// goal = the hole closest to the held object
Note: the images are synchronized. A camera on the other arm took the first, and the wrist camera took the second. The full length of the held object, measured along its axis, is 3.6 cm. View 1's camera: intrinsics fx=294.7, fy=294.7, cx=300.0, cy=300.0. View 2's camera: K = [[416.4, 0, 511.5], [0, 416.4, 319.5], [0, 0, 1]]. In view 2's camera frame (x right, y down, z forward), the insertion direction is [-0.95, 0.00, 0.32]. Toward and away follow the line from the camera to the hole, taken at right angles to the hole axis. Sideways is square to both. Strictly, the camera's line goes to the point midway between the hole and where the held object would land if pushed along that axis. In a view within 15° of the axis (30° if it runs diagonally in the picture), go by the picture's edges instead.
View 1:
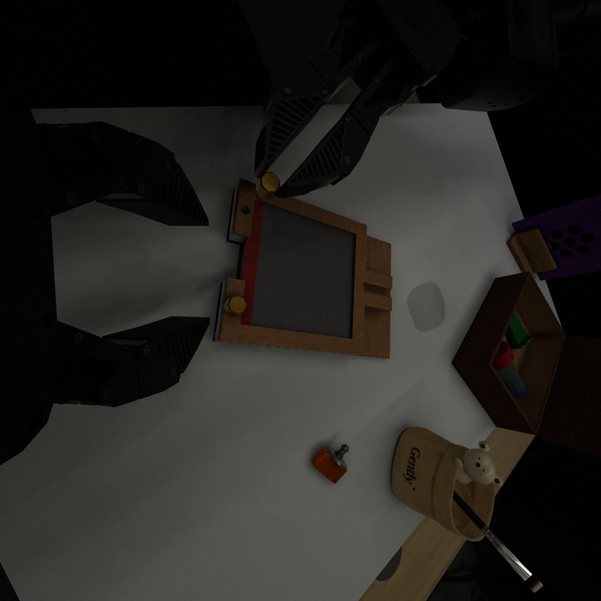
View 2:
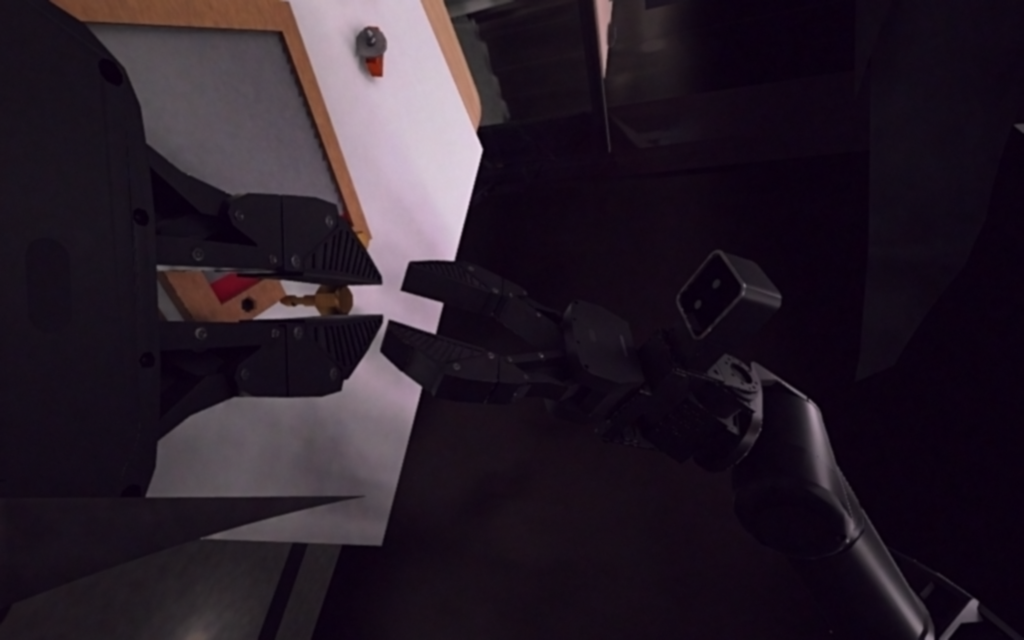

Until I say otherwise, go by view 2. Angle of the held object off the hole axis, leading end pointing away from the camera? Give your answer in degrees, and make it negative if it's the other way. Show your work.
Leading end at (281, 301)
30 mm back along its center line: (334, 300)
If it were straight, that would be at (328, 300)
The difference has a component of 6.4 px further from the camera
At about 1.47 px/mm, that's 6.4 / 1.47 = 4.4 mm
Its back end leans asin(4.4 / 30) = 8° that way, so its leading end points nearer to the camera
Answer: -8
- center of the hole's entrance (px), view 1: (245, 209)
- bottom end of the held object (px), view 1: (256, 199)
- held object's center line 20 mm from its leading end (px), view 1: (263, 190)
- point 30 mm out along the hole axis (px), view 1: (257, 193)
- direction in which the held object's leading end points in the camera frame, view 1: [-0.41, 0.03, 0.91]
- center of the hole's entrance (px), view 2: (249, 305)
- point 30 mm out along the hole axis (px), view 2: (293, 304)
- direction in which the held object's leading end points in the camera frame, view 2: [-0.98, 0.01, 0.18]
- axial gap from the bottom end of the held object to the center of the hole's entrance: 22.3 mm
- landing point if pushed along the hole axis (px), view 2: (248, 301)
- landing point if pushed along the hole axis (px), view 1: (247, 210)
